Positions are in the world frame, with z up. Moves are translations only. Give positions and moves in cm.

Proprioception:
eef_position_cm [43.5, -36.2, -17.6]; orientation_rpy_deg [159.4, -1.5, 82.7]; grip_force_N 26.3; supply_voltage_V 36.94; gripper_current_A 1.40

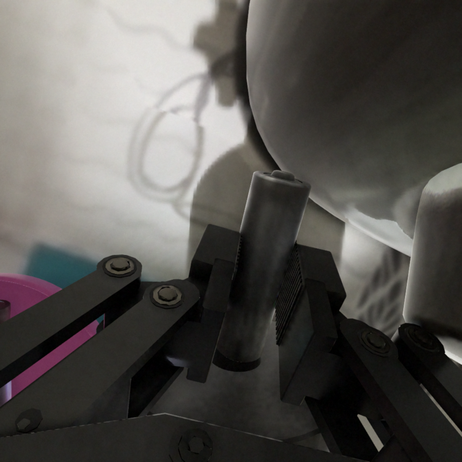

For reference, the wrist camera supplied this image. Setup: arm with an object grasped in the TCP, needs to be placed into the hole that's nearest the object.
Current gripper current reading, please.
1.40 A
